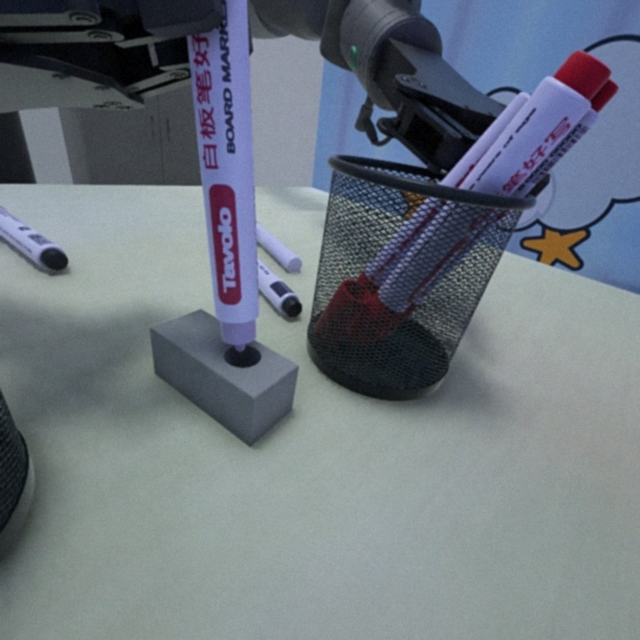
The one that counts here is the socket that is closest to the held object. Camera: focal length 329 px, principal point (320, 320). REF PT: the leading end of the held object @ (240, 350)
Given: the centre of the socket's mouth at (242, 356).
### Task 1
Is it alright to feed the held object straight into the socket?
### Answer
No. Tilt the held object's back end 6° to the right and 7° toward the viewer, pivoting on its bottom. Move the held object 1.1 mm to the right and 1.5 mm toward the viewer. Then push it straight in.
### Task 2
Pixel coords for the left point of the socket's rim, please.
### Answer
(223, 355)
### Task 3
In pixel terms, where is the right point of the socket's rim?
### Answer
(261, 356)
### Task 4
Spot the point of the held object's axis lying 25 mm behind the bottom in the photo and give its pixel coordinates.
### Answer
(236, 294)
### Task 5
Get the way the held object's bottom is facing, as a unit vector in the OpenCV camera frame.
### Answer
[-0.04, 0.91, 0.41]
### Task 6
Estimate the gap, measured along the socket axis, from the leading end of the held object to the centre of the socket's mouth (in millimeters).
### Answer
1.4
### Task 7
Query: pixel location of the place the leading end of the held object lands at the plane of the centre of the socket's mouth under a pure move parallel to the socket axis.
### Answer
(240, 353)
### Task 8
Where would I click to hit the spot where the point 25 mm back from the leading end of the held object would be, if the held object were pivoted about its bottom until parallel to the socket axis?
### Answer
(243, 297)
